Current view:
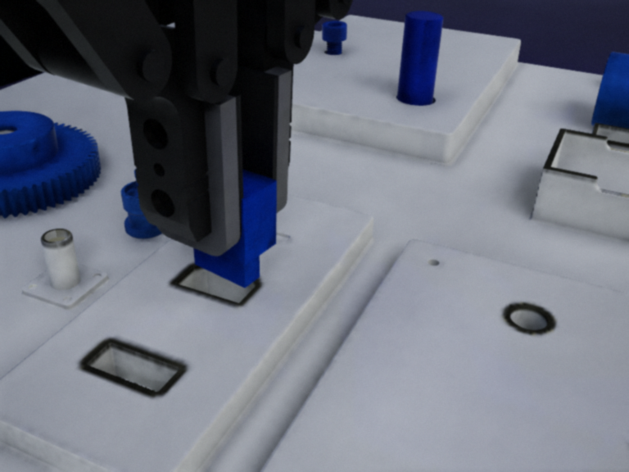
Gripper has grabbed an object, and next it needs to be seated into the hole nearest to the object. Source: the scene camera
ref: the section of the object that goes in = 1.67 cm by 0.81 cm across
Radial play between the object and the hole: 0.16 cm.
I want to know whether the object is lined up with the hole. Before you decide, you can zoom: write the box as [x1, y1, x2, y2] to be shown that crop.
[150, 160, 360, 370]
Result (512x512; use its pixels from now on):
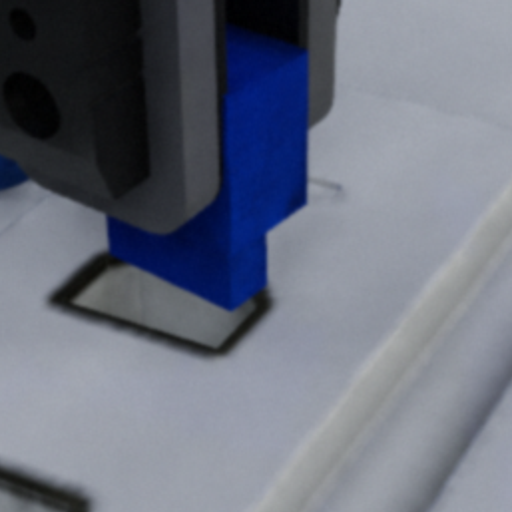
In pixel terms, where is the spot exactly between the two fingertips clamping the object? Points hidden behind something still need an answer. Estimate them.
[172, 86]
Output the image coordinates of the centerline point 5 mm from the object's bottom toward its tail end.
[192, 225]
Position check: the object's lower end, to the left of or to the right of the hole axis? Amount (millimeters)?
right, 3 mm
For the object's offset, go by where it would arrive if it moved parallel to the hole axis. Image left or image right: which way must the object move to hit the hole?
Image left
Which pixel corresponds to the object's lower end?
[193, 265]
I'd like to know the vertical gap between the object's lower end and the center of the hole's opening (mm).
11 mm
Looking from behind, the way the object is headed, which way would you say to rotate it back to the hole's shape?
Counterclockwise.
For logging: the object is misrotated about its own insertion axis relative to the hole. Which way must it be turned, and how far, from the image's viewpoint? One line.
counterclockwise 10 degrees
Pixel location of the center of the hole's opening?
[166, 295]
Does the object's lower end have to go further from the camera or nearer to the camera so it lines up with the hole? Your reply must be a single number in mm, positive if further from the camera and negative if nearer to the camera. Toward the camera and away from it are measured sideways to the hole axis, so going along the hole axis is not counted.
+11
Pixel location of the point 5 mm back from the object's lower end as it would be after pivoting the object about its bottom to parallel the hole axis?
[191, 225]
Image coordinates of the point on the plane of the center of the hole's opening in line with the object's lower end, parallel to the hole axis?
[198, 351]
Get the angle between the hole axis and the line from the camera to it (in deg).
54 degrees
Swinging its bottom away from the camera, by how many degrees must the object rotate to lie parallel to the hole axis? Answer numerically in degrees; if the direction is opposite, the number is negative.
+1
